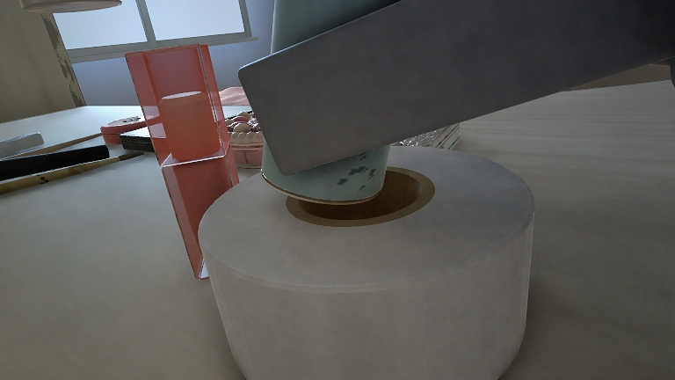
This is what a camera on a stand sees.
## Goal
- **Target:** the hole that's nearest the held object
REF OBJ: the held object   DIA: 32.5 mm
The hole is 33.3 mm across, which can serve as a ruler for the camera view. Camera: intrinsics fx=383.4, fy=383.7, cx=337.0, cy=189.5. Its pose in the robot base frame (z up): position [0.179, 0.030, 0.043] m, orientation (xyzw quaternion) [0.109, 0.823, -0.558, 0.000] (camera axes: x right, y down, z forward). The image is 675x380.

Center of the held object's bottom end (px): [322, 180]
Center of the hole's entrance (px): [359, 191]
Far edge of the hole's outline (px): [354, 171]
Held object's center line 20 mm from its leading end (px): [332, 106]
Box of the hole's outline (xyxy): [298, 169, 421, 220]
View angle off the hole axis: 67 degrees
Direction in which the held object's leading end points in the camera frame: [-0.15, 0.92, 0.37]
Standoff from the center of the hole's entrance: 4.2 mm
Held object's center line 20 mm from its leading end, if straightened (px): [311, 106]
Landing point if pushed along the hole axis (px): [324, 194]
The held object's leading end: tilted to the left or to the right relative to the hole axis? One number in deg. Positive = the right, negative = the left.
-16
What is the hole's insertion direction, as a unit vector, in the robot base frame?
[0.00, 0.00, -1.00]
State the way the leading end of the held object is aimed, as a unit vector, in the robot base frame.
[0.26, -0.05, -0.96]
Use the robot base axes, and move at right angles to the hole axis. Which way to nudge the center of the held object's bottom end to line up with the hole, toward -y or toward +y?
+y
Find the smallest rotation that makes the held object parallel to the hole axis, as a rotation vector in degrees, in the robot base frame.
[3, 15, 0]
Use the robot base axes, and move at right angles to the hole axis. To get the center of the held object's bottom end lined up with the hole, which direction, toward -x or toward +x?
-x
